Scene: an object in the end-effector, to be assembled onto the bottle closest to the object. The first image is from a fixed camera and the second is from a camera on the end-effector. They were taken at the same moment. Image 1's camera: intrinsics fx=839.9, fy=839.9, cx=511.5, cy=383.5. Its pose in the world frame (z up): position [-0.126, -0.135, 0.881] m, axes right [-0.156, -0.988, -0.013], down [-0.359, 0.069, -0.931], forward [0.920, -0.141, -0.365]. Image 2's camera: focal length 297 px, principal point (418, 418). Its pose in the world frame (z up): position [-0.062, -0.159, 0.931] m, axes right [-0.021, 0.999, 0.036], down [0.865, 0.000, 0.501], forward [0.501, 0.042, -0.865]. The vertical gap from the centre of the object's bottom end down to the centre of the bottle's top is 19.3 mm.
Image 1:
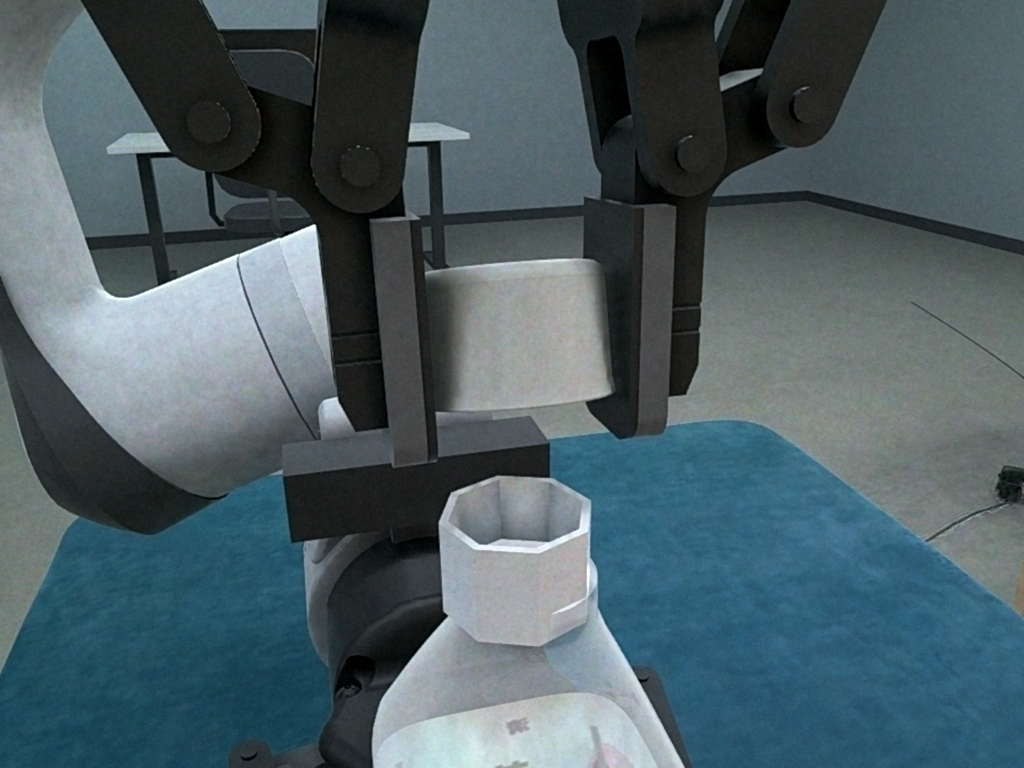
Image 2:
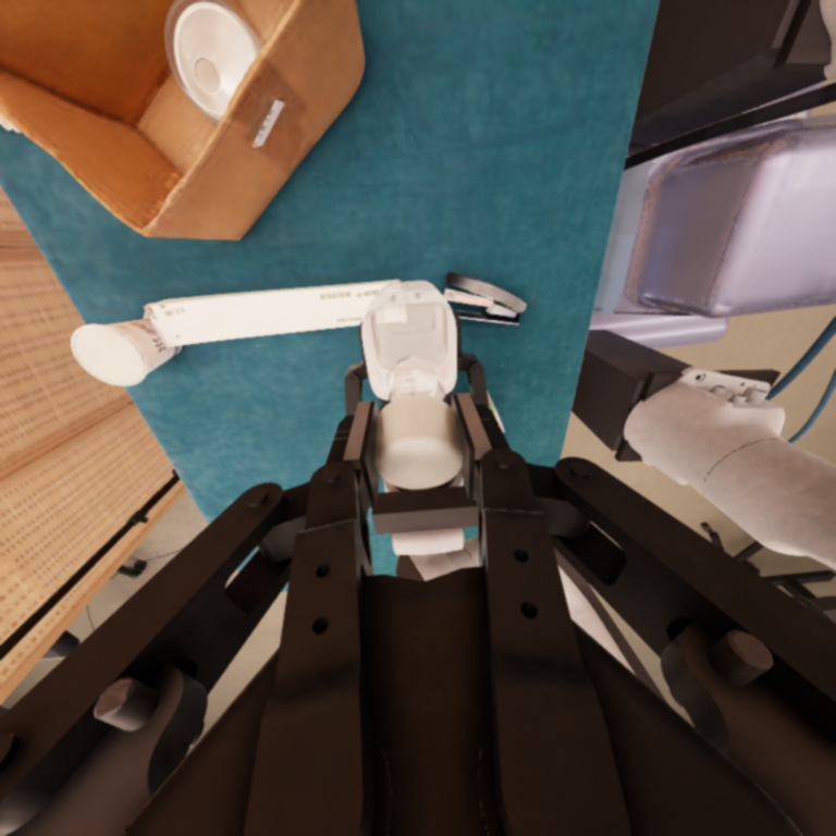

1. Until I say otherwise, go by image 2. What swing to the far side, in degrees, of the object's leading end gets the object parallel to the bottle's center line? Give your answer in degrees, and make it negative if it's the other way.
17
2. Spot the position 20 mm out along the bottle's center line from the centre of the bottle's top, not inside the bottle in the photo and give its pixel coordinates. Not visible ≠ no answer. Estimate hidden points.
(418, 418)
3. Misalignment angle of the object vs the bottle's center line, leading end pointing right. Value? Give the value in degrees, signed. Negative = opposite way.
0
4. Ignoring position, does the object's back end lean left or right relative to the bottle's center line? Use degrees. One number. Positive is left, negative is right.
0
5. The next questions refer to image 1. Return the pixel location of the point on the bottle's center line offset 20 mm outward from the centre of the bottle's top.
(515, 401)
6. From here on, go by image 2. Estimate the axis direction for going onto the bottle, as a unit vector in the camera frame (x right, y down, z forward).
[-0.04, -0.50, 0.86]
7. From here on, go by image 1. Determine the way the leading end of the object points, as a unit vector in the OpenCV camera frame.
[0.08, 0.99, 0.09]
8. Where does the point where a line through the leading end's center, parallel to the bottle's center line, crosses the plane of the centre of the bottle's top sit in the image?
(517, 501)
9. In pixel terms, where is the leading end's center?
(516, 398)
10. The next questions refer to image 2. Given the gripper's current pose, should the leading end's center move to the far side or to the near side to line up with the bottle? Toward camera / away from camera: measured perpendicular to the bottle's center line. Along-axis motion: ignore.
near side
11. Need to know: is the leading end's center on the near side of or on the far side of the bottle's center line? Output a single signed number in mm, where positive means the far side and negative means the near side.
3.0
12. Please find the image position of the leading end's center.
(416, 424)
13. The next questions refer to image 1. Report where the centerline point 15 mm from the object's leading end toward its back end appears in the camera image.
(509, 306)
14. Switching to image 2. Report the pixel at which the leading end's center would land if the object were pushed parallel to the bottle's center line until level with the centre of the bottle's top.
(415, 402)
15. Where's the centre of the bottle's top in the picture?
(416, 396)
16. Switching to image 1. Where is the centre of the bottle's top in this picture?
(516, 510)
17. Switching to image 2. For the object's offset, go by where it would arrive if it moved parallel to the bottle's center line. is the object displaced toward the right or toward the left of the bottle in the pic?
toward the left
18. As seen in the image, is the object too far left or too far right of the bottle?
Too far left
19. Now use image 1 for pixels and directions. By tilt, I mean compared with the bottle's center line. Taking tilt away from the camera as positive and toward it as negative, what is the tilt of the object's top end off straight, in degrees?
+16°
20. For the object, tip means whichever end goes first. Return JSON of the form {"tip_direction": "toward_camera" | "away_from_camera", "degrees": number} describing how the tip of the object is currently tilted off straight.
{"tip_direction": "toward_camera", "degrees": 16}
